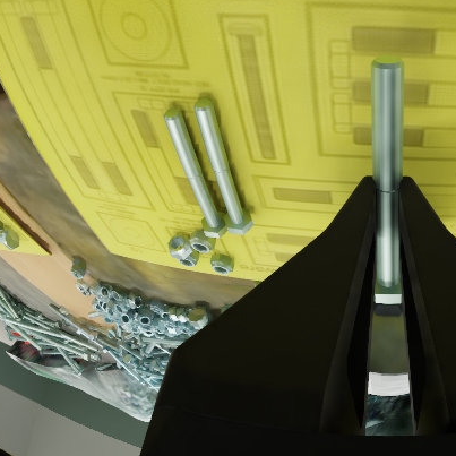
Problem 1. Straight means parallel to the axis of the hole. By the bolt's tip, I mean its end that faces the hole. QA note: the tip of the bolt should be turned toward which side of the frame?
Left

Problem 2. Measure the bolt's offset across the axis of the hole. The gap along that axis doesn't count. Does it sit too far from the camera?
No.

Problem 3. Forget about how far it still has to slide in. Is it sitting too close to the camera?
Yes

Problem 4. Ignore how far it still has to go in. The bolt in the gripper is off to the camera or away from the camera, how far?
To the camera, 5.4 mm.

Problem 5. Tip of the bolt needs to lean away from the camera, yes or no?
Yes

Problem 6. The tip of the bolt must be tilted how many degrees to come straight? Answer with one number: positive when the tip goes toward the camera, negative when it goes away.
-16.0°
